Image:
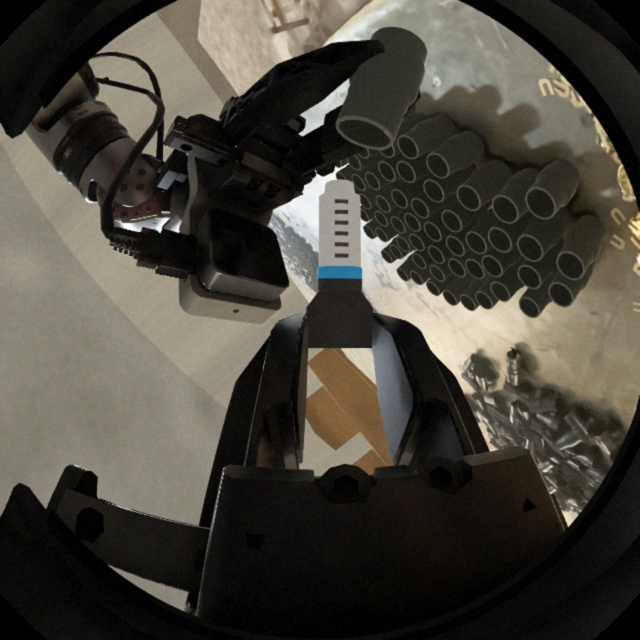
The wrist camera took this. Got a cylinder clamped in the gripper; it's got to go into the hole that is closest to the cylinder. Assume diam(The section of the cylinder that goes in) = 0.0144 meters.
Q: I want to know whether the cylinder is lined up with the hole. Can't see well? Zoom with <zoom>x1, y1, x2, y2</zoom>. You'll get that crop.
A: <zoom>230, 50, 480, 300</zoom>
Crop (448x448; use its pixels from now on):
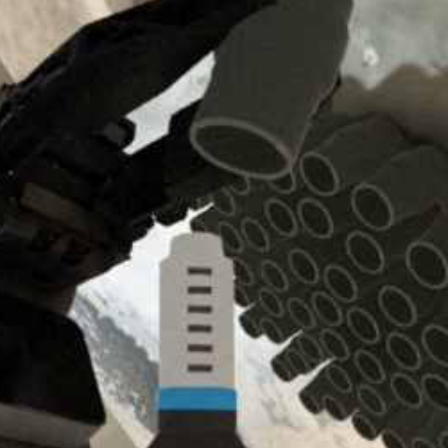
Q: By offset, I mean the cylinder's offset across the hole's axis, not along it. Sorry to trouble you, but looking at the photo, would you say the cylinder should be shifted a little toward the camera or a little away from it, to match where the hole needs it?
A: toward
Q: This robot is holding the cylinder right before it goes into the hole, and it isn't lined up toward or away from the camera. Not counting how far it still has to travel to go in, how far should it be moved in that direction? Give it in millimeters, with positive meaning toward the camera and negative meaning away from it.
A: +8.3 mm
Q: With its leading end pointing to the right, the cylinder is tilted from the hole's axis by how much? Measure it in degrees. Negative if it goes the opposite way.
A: -19
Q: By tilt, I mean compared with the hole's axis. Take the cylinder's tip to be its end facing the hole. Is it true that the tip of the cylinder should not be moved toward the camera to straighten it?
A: No
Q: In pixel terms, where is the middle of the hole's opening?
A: (239, 152)
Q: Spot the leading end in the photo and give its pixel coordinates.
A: (196, 240)
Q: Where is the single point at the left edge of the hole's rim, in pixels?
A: (193, 136)
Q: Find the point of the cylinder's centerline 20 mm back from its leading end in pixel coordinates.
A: (196, 337)
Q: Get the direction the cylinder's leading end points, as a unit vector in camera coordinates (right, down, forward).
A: [0.00, -0.99, -0.13]
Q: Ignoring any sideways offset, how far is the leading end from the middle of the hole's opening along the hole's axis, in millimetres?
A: 18.1 mm
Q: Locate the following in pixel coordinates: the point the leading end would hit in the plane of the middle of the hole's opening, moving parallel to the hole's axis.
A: (224, 166)
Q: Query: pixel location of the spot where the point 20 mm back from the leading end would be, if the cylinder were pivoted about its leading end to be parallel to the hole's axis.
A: (162, 332)
